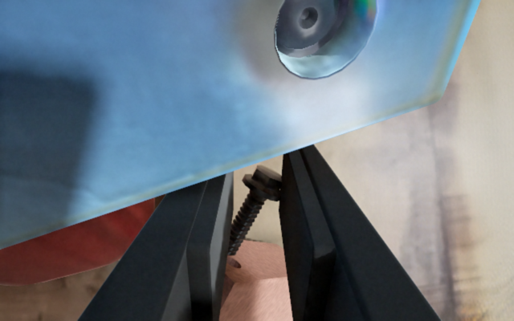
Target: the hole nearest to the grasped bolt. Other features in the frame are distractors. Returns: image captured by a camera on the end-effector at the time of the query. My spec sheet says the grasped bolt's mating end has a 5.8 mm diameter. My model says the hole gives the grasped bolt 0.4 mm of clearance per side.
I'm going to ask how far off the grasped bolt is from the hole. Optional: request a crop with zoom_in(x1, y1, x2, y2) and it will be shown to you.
zoom_in(140, 140, 300, 300)
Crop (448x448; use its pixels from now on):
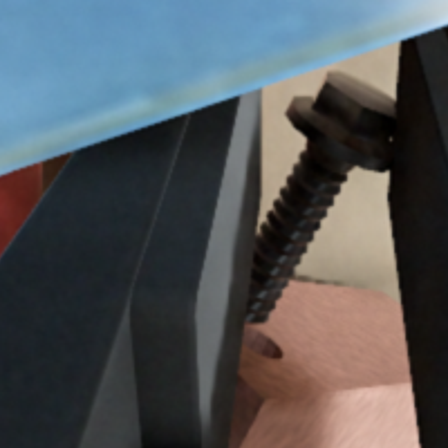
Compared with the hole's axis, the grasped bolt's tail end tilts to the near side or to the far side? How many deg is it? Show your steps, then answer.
If it were straight, the grasped bolt would be seen about 73° from end-on
It's seen about 60° from end-on
Its tail end leans 73 - 60 = 13° to the near side, so its leading end points to the far side
Answer: near side, 13°
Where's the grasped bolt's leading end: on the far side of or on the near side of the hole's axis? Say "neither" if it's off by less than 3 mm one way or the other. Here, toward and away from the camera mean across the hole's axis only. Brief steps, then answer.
Leading end at (243,311), hole at (257,341)
Gap along the axis ≈ 2.7 mm
Pushed straight in, it lands at (231,333)
Its miss has a component of 6.1 px to the near side
Scale that way ≈ 3.13 px/mm
Offset = 6.1 / 3.13 = 1.9 mm
Answer: neither
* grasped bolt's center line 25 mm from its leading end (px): (351,115)
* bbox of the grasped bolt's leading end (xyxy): [219, 293, 266, 329]
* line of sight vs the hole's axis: 71°
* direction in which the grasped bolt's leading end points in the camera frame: [-0.46, 0.86, 0.19]
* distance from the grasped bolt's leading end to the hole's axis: 3.5 mm
